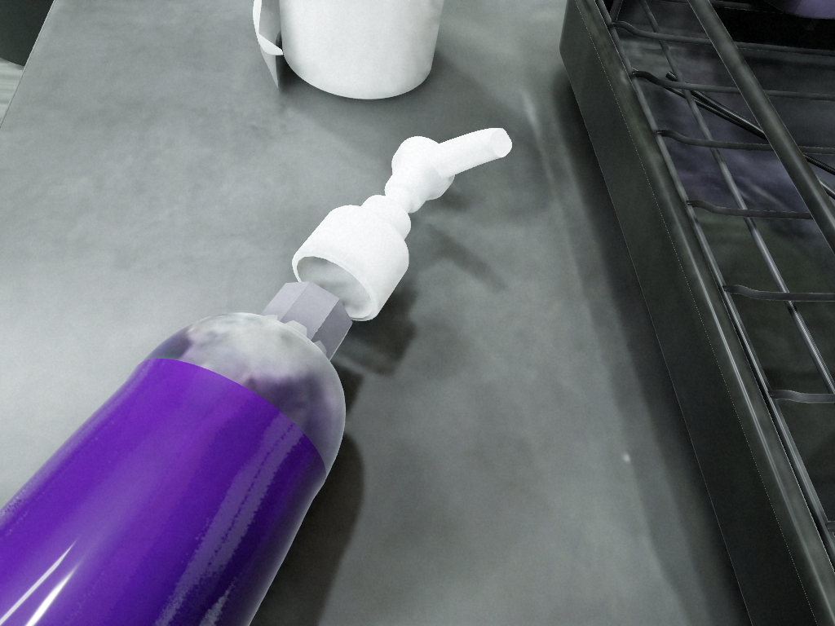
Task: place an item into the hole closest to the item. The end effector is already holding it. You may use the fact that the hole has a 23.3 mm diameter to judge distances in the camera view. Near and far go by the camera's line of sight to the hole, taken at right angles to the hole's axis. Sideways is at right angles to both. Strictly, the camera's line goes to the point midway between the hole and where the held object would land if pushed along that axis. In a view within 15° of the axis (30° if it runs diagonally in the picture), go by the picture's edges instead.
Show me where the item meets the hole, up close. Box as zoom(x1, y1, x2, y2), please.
zoom(100, 90, 540, 530)
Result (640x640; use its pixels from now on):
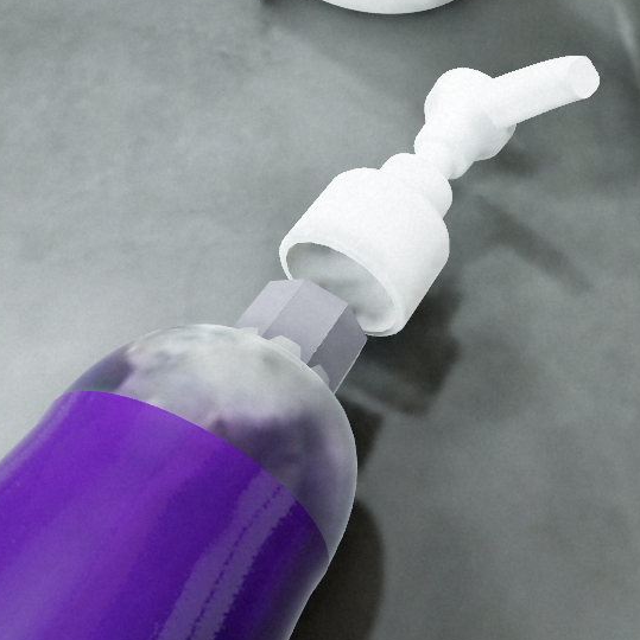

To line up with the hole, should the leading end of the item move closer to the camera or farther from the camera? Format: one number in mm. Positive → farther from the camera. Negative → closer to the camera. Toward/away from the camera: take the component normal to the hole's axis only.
-5.8

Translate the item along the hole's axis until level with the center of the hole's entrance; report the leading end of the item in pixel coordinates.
(331, 299)

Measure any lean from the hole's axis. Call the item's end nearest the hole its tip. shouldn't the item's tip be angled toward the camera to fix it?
yes

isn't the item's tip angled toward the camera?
no

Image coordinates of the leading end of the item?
(313, 322)

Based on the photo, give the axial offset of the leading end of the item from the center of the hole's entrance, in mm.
6.0 mm

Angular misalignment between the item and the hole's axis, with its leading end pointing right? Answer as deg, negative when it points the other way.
-1

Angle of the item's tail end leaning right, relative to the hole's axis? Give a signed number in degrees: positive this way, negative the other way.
1

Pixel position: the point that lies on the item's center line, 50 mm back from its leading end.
(148, 555)

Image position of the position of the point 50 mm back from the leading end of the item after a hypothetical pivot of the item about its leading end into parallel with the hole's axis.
(135, 562)

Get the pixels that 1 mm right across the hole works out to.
5.5

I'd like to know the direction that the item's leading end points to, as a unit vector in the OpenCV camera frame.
[0.35, -0.67, 0.66]

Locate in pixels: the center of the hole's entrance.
(340, 288)

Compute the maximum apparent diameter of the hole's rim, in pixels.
129 px

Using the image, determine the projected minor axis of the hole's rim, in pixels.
59 px
